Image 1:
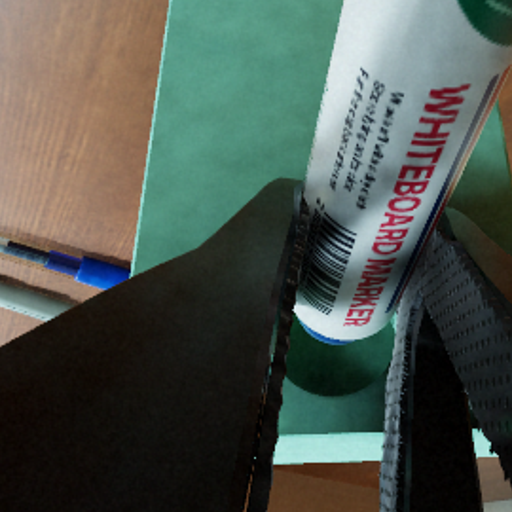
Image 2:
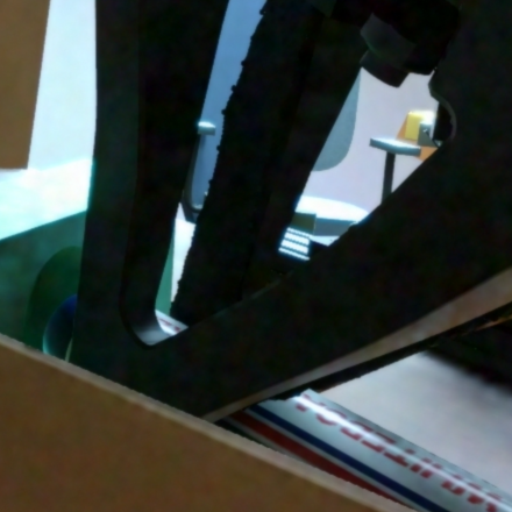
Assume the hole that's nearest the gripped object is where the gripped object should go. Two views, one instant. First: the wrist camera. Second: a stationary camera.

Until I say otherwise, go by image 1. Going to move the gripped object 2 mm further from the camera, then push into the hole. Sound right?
No. That move goes the wrong way. Swing the gripped object's back end 13° to the left, pivoting on its leading end. Move the gripped object 2 mm nearer to the camera. Then slide it straight in.
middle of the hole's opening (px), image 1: (333, 327)
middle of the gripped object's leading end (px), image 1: (334, 306)
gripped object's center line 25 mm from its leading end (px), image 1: (363, 222)
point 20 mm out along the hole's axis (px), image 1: (320, 276)
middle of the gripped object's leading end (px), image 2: (70, 328)
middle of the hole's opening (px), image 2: (64, 309)
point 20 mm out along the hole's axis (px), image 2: (184, 346)
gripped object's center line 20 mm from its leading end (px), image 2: (171, 387)
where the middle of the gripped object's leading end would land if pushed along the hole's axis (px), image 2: (62, 325)
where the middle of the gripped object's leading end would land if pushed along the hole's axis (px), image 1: (335, 310)

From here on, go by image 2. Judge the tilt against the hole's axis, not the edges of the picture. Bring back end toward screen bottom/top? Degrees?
Toward screen top, 9°
